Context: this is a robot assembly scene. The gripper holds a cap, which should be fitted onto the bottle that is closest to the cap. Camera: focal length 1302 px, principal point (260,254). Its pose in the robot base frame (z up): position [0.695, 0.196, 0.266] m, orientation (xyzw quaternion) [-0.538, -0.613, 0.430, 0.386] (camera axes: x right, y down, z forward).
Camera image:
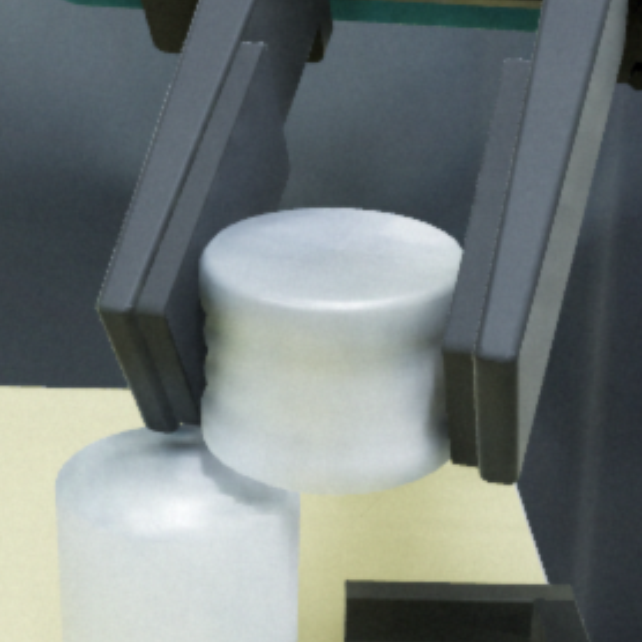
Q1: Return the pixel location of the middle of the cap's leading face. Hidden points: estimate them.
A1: (330,434)
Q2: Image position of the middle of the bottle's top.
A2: (178,479)
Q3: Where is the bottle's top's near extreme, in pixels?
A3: (170,545)
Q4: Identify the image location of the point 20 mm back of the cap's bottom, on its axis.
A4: (334,269)
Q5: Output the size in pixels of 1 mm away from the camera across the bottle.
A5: 4.5
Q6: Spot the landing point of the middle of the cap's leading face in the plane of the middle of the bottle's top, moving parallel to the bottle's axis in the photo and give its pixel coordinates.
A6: (329,463)
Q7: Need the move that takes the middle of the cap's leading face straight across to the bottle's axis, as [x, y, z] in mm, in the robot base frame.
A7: [6.0, -16.3, 0.0]
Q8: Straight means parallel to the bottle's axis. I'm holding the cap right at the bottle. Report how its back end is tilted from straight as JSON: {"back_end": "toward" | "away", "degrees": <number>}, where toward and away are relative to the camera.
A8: {"back_end": "toward", "degrees": 2}
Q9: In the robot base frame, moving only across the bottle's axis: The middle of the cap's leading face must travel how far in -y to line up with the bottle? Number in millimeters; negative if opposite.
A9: 16.3
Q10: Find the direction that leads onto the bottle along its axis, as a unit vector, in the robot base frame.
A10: [0.00, 0.00, -1.00]
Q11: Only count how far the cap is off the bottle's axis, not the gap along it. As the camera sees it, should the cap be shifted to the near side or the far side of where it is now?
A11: the near side
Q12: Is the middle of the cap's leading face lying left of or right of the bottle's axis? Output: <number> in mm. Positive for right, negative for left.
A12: 16.9
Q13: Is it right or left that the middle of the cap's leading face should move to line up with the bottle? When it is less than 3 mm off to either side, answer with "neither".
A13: Left
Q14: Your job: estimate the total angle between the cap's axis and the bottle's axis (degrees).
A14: 2°
